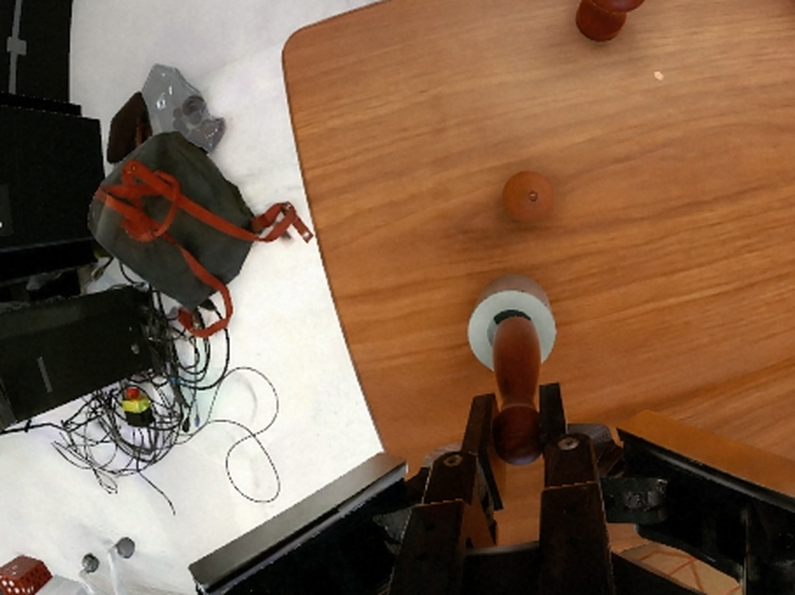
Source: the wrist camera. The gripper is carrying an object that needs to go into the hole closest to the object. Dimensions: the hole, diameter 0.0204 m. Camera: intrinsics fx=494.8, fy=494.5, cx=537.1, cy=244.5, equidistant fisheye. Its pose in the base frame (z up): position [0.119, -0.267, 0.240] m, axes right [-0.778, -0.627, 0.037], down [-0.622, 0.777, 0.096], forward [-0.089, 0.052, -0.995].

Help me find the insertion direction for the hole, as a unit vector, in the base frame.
[0.00, 0.00, -1.00]
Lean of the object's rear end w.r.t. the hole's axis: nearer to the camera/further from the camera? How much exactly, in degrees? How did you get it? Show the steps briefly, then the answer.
Leading end at (515, 335)
50 mm back along its center line: (518, 408)
If it were straight, that would be at (515, 378)
The difference has a component of 31.0 px further from the camera
At about 2.88 px/mm, that's 31.0 / 2.88 = 10.8 mm
Its rear end leans asin(10.8 / 50) = 12° that way, so its leading end points nearer to the camera
Final answer: Further, 12°
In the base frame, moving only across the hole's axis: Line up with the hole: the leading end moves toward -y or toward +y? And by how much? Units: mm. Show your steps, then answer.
Move to the right ≈ -1.7 mm, along [-0.80, -0.59, 0.00]
Move further from the camera ≈ 0.2 mm, along [-0.59, 0.80, 0.00]
y: -1.7 × -0.59 + 0.2 × 0.8 = 1.2 mm
Final answer: +y, 1.2 mm
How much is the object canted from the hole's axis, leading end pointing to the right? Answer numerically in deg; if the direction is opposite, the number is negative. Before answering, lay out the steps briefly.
Leading end at (515, 335)
50 mm back along its center line: (518, 408)
If it were straight, that would be at (515, 378)
The difference has a component of 4.6 px to the right
At about 3.17 px/mm, that's 4.6 / 3.17 = 1.5 mm
Its rear end leans asin(1.5 / 50) = 2° that way, so its leading end points to the left
Final answer: -2
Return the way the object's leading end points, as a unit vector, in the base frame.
[0.15, -0.16, -0.98]
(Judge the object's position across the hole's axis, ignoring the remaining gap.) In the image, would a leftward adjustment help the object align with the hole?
Yes
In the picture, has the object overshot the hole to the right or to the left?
It has overshot to the right.
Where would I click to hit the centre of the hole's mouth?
(511, 333)
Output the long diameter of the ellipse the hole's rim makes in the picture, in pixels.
49 px
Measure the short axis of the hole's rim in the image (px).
47 px
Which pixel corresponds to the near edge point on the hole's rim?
(512, 309)
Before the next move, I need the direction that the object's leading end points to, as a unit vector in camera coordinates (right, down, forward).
[-0.06, -0.31, 0.95]
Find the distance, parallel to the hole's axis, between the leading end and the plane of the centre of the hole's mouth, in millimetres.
Hard to tell from this far: probably 0 to 19 mm. A closer look would settle it.
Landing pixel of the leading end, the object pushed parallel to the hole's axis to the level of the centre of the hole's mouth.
(515, 333)
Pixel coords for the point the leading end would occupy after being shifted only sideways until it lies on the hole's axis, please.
(511, 335)
